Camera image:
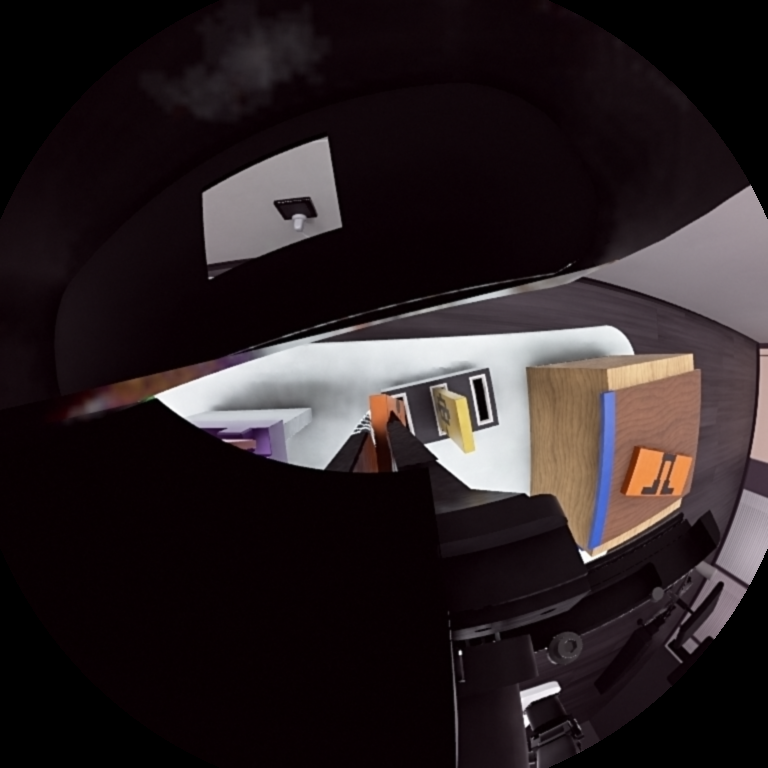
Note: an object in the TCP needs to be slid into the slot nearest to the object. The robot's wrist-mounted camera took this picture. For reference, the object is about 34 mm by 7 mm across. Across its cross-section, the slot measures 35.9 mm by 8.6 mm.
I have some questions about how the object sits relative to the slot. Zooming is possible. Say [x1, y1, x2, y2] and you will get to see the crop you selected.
[310, 370, 470, 530]
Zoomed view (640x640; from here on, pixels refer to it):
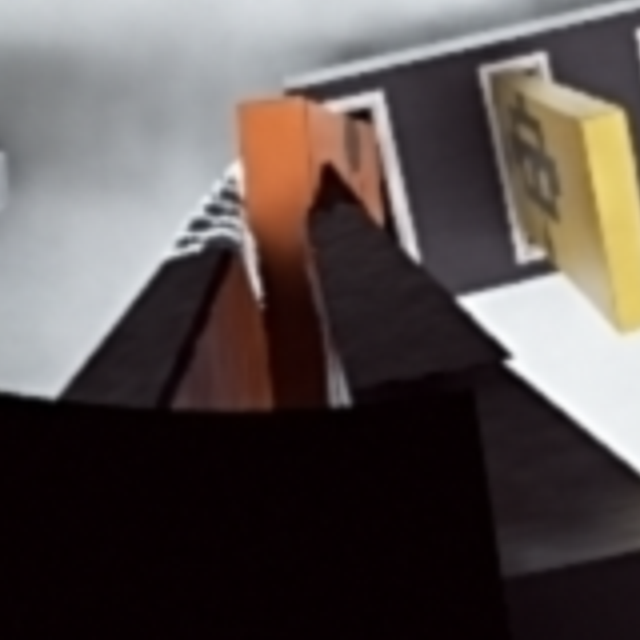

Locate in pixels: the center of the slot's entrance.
[369, 197]

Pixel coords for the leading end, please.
[363, 222]

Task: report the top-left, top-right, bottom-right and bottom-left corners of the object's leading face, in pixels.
[335, 128], [375, 124], [390, 315], [351, 318]

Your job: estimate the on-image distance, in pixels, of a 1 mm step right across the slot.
5.0

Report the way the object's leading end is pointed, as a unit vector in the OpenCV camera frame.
[0.14, 0.09, 0.99]

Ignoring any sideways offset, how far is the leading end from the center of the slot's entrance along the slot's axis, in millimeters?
Unclear from nearly end-on: roughly 11 to 35 mm. A side view would help.

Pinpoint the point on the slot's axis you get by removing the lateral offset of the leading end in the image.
[380, 226]

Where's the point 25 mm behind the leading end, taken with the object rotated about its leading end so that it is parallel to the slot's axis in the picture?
[373, 254]

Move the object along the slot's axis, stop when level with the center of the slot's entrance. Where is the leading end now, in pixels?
[354, 192]

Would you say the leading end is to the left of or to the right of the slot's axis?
Left

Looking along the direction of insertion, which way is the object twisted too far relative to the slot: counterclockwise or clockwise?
clockwise

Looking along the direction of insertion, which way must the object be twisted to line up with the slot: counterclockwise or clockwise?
counterclockwise

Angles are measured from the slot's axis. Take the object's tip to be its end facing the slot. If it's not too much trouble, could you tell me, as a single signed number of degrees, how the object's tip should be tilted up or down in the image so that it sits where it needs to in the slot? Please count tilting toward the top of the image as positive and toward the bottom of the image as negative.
+9°

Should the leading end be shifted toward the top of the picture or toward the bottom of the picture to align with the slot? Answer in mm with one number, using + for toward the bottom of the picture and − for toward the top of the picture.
0.9

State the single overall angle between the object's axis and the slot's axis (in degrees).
12
